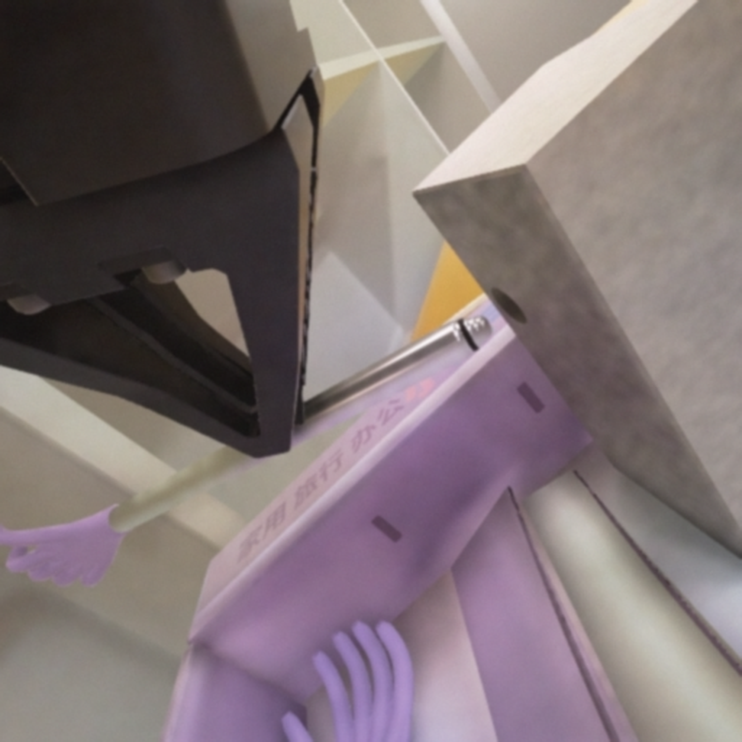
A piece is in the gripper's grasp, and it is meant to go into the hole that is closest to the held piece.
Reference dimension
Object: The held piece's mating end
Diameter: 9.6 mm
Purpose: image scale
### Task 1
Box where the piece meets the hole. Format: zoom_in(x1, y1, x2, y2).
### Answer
zoom_in(340, 240, 560, 460)
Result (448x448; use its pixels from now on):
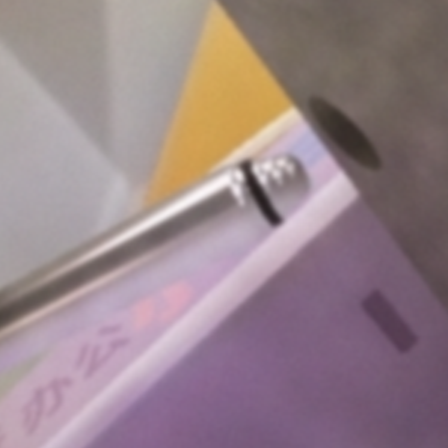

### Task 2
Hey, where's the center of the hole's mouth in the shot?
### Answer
[344, 133]

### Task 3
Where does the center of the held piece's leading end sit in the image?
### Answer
[304, 169]

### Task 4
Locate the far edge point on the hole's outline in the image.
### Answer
[334, 142]

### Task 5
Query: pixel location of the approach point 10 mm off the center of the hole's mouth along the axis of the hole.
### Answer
[275, 196]

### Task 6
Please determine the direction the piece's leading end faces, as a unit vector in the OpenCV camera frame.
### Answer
[0.82, -0.45, -0.35]

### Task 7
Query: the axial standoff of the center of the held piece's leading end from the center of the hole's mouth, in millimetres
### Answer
5.3 mm

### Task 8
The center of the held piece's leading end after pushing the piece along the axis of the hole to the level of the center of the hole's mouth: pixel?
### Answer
[339, 137]

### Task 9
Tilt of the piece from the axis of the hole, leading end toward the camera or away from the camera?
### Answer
Toward

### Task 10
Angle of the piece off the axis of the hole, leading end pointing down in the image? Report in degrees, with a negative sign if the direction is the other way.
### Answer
15

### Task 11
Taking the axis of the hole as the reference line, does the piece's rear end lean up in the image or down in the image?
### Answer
Up
